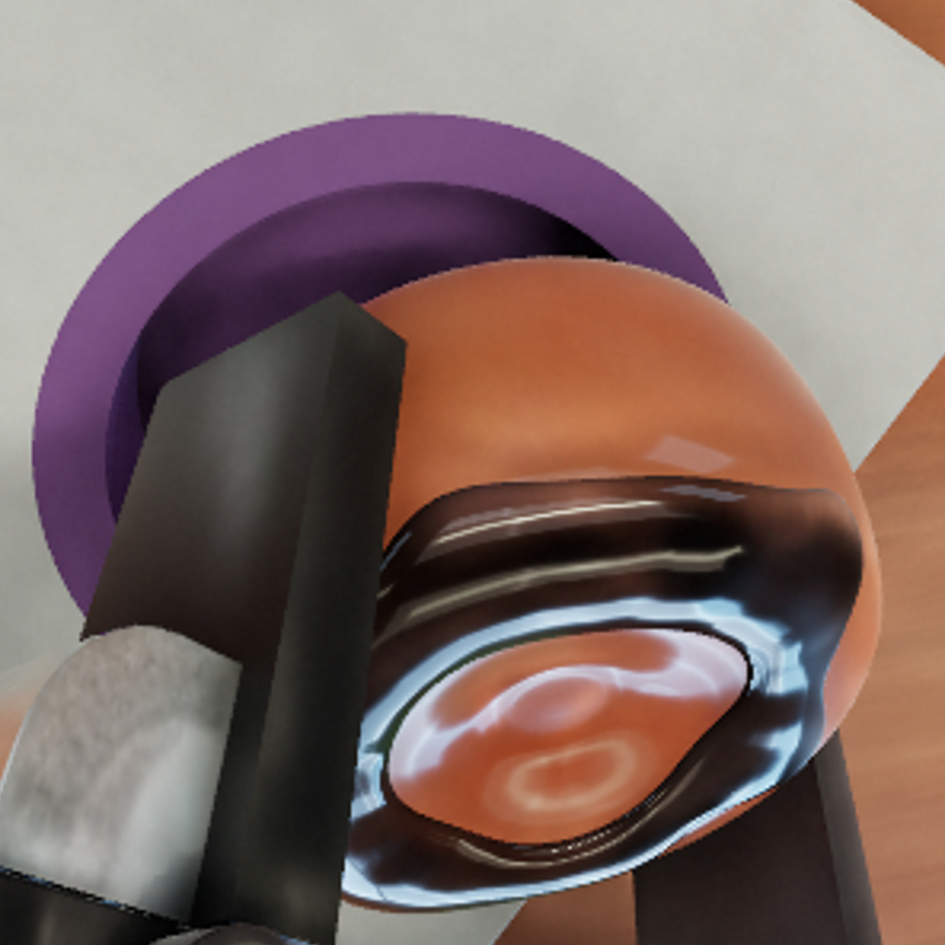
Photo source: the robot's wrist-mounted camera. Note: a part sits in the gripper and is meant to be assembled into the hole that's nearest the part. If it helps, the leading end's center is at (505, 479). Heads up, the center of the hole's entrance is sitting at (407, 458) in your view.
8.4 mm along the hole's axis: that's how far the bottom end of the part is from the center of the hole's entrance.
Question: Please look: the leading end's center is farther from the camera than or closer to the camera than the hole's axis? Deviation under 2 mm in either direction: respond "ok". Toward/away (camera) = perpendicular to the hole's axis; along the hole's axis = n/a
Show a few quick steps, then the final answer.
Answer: Leading end at (505, 479), hole at (407, 458)
Gap along the axis ≈ 8.4 mm
Pushed straight in, it lands at (494, 431)
Its miss has a component of 9.7 px closer to the camera
Scale that way ≈ 8.29 px/mm
Offset = 9.7 / 8.29 = 1.2 mm
So: ok
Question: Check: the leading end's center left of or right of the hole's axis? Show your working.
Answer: Leading end at (505, 479), hole at (407, 458)
Gap along the axis ≈ 8.4 mm
Pushed straight in, it lands at (494, 431)
Its miss has a component of 90.4 px right
Scale that way ≈ 9.43 px/mm
Offset = 90.4 / 9.43 = 9.6 mm
So: right
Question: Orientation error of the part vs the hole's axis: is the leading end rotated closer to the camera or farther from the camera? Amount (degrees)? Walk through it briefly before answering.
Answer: If it were straight, the part would be seen about 35° from end-on
It's seen about 51° from end-on
Its tail end leans 51 - 35 = 16° farther from the camera, so its leading end points closer to the camera
So: 16 degrees closer
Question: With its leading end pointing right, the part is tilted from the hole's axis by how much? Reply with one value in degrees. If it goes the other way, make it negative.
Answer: -1
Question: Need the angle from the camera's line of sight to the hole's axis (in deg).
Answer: 33
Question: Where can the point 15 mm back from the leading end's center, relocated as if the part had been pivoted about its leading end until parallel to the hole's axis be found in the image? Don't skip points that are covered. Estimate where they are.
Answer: (529, 584)
